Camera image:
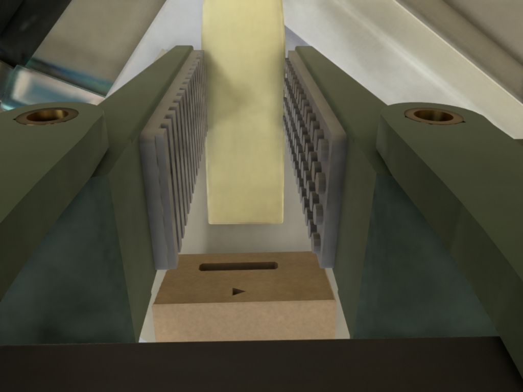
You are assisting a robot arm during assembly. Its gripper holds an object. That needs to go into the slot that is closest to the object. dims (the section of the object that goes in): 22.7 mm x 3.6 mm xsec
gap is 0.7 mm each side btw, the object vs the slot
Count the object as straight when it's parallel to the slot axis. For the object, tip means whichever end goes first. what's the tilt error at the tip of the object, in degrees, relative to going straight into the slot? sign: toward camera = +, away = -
+3°

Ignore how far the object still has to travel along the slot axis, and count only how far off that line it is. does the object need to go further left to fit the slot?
yes

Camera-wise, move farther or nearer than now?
Nearer

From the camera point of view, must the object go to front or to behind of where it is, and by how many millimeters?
To front, 3 mm

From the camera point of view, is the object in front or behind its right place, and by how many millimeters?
Behind, 3 mm
